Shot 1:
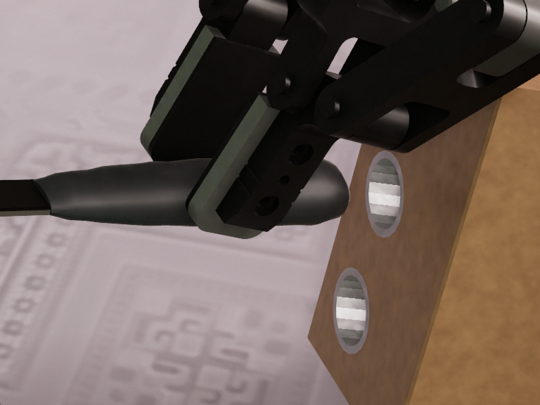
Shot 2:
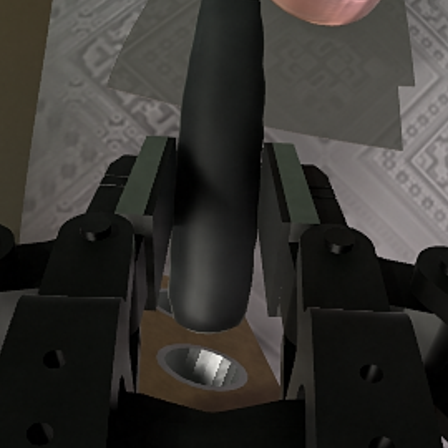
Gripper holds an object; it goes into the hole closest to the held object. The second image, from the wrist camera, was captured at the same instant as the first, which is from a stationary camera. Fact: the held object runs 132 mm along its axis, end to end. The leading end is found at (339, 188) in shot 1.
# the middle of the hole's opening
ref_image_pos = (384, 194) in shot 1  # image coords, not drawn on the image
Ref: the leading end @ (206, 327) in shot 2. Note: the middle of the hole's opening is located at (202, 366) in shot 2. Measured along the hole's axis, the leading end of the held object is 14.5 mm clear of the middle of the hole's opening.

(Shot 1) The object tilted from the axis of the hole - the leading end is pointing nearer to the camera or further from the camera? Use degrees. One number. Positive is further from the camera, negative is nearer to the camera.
11
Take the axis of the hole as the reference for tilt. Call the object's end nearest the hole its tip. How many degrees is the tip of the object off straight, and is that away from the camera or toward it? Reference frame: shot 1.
11°, away from the camera
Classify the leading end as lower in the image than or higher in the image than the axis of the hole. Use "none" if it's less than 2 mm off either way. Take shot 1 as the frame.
none
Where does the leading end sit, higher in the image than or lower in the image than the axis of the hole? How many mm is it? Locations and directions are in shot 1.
lower, 0.2 mm
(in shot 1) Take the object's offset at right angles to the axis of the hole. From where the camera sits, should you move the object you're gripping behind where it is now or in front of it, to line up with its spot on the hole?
Behind
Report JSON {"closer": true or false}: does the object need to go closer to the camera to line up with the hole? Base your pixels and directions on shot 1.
{"closer": false}
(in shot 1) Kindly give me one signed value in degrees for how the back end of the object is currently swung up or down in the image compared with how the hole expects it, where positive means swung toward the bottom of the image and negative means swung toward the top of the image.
+7°
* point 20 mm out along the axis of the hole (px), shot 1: (314, 185)
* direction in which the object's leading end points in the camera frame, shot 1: [0.86, -0.02, 0.51]
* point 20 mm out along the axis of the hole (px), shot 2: (223, 310)
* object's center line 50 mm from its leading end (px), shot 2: (222, 148)
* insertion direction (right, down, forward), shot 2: [-0.31, 0.93, 0.18]
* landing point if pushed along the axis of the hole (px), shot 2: (191, 367)
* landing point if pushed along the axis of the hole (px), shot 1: (390, 195)
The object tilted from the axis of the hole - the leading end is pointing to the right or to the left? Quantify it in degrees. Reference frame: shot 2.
right, 13°
